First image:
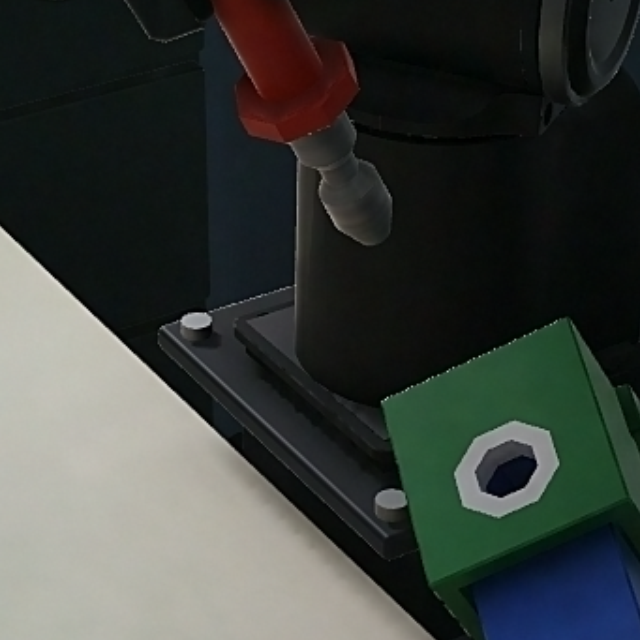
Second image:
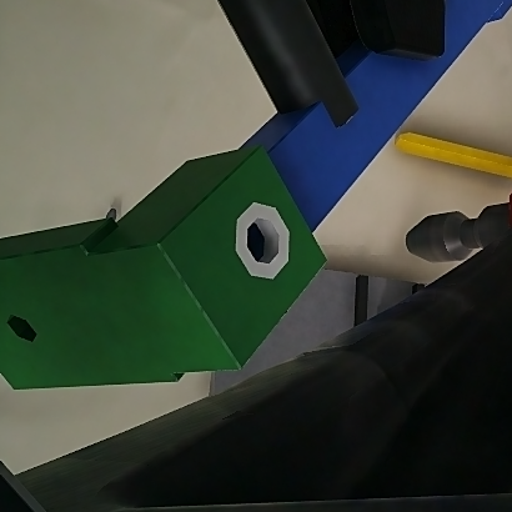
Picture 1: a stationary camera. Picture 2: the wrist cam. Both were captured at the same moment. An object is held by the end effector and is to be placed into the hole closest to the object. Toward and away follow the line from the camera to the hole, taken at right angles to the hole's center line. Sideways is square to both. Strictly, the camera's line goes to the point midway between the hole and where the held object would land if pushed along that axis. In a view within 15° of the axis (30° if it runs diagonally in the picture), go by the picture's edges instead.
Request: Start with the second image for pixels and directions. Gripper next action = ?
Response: Swing the object's rear end 6° to the far side, pivoting on its leading end. Shift the object 0.003 m toward the top of the picture and 0.007 m to the far side. Then guide it straight in.
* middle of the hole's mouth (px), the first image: [506, 468]
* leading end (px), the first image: [376, 235]
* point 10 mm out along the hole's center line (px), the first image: [468, 417]
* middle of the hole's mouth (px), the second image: [262, 240]
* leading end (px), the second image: [412, 242]
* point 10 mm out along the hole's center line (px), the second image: [314, 233]
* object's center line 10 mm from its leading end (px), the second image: [475, 233]
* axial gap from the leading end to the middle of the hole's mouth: 0.032 m
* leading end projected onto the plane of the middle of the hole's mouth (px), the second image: [231, 265]
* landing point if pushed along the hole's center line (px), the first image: [499, 411]
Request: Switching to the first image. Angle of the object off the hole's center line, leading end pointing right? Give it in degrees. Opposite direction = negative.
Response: -5
